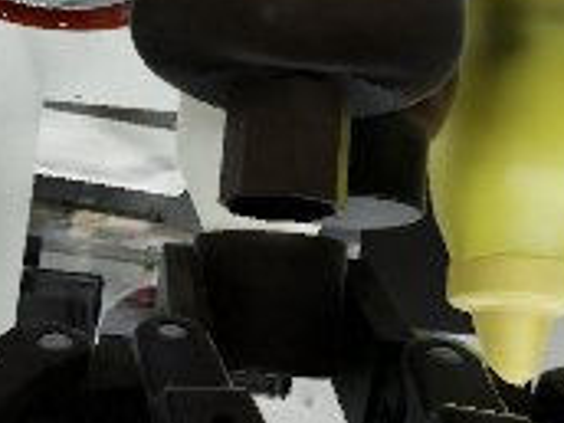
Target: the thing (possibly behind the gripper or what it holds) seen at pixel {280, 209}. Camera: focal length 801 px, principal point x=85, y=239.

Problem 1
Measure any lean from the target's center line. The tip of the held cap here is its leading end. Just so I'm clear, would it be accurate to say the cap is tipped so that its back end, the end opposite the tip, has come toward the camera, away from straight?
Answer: No

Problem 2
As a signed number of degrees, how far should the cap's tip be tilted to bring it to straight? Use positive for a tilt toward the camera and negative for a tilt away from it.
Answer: -4°

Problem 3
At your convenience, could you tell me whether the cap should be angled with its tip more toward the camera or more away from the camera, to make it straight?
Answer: Away

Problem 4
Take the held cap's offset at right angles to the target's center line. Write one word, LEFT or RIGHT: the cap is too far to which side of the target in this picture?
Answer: LEFT
